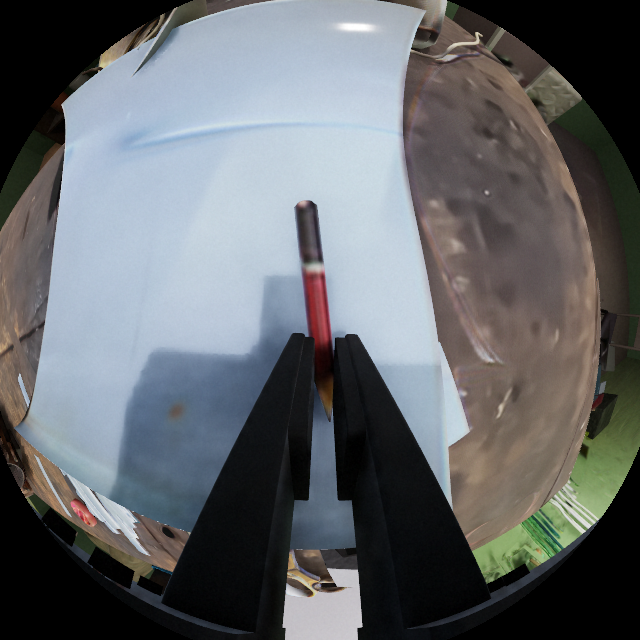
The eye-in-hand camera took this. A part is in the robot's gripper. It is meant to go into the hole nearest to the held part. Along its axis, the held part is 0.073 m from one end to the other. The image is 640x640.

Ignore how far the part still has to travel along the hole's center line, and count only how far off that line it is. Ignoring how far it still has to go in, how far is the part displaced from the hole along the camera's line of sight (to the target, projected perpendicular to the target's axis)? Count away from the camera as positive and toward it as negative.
+2 mm
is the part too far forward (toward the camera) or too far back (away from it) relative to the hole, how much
too far back, 2 mm
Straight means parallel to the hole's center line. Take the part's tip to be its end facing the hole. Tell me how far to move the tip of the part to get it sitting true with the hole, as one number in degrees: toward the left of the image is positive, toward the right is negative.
-6°
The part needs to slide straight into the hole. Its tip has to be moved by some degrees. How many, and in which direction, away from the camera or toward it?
2 degrees, toward the camera.
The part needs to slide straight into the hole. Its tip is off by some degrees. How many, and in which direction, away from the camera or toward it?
2 degrees, away from the camera.
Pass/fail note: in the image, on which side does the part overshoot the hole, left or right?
Right
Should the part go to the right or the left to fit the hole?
It should go to the left.
